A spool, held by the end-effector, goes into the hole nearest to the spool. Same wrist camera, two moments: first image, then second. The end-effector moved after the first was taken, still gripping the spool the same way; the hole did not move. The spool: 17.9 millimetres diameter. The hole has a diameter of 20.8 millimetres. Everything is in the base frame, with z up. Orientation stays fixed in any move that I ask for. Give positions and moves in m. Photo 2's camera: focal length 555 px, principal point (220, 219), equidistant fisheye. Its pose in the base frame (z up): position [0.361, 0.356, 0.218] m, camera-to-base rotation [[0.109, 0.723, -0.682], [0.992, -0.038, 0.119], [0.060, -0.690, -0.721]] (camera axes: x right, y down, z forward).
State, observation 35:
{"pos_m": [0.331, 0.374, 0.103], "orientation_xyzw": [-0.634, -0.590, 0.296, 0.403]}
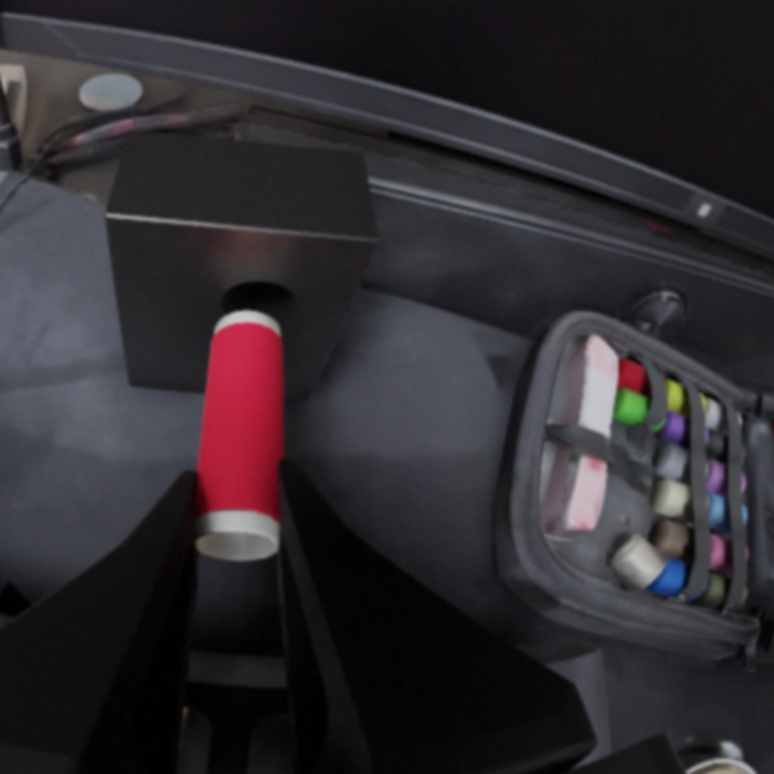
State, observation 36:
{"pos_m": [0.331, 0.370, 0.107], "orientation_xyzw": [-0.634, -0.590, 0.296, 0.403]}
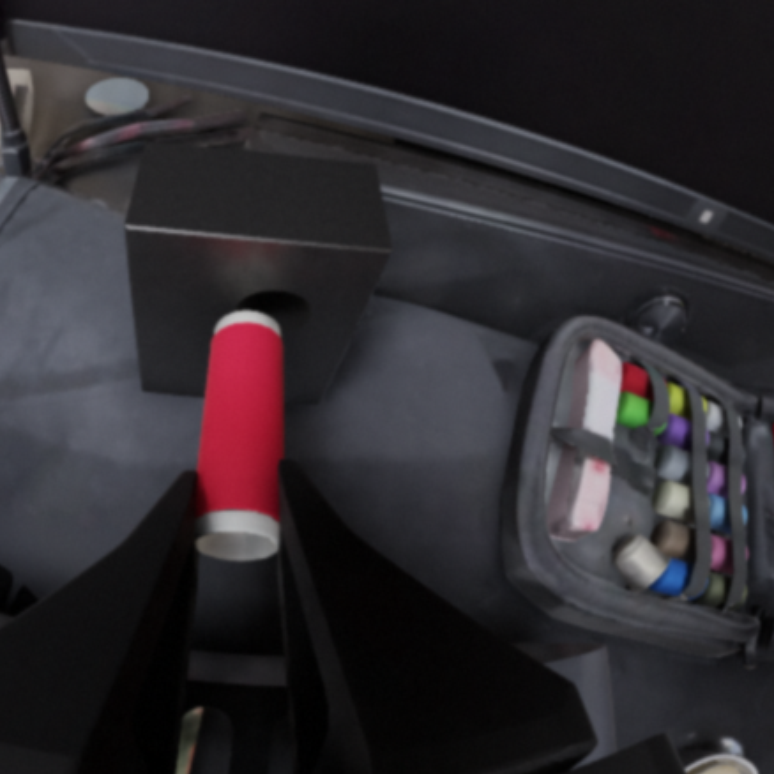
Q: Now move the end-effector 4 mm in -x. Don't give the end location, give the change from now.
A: [-0.004, 0.000, 0.000]
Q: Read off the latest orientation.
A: [-0.634, -0.590, 0.296, 0.403]
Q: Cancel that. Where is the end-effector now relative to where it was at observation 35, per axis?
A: [0.000, -0.004, 0.004]
